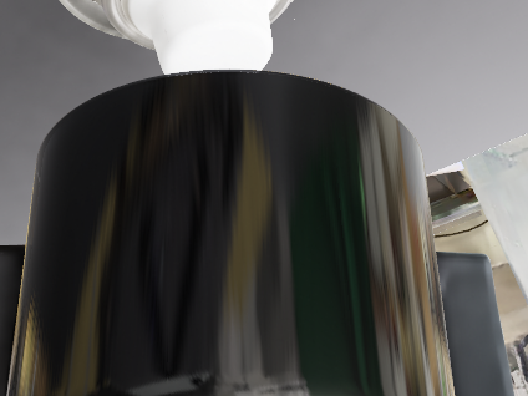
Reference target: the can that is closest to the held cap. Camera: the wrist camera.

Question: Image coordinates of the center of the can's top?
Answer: [217, 61]

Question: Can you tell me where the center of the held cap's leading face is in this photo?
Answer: [228, 183]

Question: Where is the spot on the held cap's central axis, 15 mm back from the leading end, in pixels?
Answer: [228, 284]

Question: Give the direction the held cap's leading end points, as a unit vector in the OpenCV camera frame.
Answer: [0.02, -0.82, 0.58]

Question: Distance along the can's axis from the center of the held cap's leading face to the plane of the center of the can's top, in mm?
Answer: 20.6 mm

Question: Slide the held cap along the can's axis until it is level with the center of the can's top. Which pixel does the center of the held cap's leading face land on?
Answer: [203, 64]

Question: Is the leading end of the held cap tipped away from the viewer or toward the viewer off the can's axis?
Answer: away

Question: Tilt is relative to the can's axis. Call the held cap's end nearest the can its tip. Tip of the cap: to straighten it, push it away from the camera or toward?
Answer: Toward

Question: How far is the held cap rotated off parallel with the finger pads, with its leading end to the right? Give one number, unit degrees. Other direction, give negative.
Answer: -1

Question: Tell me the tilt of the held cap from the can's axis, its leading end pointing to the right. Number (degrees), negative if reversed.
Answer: +10

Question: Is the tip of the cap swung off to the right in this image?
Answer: Yes.
